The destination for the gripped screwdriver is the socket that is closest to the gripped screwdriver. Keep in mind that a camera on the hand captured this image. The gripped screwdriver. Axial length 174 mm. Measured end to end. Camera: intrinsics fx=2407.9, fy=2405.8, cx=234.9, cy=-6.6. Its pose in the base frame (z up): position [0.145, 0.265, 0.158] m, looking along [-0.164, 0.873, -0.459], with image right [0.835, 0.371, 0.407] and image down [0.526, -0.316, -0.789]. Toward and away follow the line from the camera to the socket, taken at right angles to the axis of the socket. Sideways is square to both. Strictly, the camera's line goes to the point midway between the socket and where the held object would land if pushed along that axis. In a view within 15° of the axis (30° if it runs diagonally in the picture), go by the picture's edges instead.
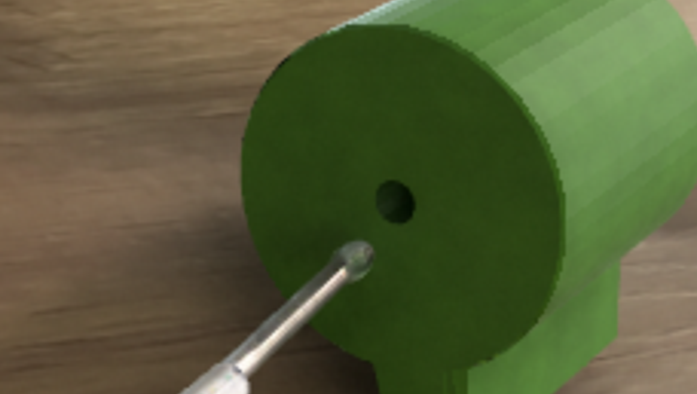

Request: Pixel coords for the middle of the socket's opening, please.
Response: (394,202)
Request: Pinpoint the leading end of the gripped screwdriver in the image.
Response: (362,252)
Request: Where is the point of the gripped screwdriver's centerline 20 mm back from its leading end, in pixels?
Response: (283,323)
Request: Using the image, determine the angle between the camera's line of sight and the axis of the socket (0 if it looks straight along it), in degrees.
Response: 33
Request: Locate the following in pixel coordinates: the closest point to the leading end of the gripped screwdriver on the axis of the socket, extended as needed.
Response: (394,202)
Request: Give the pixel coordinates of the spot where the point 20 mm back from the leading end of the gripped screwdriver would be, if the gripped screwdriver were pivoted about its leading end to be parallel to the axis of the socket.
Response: (273,310)
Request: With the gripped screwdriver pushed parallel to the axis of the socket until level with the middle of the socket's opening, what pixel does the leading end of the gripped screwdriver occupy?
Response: (362,252)
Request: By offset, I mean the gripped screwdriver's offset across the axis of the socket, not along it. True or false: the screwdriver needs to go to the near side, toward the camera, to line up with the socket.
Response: True
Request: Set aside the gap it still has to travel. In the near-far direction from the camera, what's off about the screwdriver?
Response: It's too far from the camera.
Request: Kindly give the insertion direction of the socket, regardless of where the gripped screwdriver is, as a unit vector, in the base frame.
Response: [0.18, 0.98, 0.00]
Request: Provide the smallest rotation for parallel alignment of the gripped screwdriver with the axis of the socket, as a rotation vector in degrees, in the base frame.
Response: [-1, 0, -4]
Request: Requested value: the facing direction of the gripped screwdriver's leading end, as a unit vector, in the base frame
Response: [0.10, 0.99, 0.02]
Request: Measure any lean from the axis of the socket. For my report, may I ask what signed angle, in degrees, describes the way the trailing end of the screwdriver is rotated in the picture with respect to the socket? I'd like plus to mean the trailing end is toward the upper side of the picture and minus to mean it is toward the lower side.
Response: -5°
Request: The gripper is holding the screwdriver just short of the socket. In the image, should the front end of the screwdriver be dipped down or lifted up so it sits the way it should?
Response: down
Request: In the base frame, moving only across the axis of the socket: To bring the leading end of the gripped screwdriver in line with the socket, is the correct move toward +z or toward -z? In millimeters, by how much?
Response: 8 mm +z
